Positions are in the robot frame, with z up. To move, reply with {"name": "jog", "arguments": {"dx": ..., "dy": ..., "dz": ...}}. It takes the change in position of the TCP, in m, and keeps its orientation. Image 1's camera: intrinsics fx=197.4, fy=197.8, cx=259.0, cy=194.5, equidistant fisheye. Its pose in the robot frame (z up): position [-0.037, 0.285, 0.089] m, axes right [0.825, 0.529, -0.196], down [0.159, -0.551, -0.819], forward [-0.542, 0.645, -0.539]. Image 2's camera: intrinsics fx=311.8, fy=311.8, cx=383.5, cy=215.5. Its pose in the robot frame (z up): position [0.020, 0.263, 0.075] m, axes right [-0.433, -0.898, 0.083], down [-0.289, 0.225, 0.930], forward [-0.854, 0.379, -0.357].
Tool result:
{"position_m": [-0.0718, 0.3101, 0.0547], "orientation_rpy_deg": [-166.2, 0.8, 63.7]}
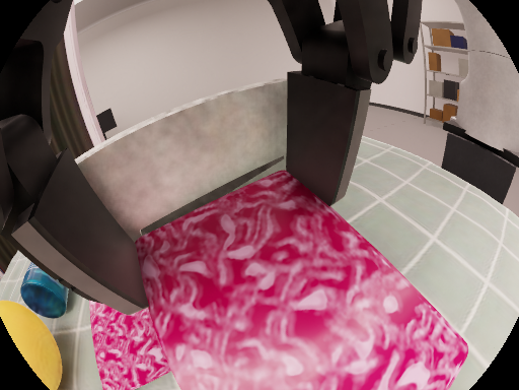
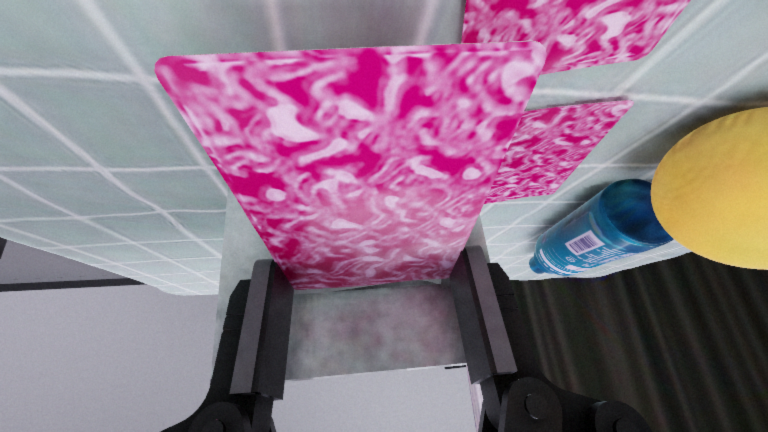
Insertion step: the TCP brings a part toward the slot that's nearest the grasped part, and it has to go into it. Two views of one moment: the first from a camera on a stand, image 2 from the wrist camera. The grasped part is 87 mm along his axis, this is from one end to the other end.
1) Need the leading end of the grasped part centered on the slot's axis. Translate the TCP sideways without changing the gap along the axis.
{"name": "jog", "arguments": {"dx": 0.0018, "dy": 0.0055, "dz": -0.0018}}
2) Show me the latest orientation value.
[-166.2, 0.8, 63.7]
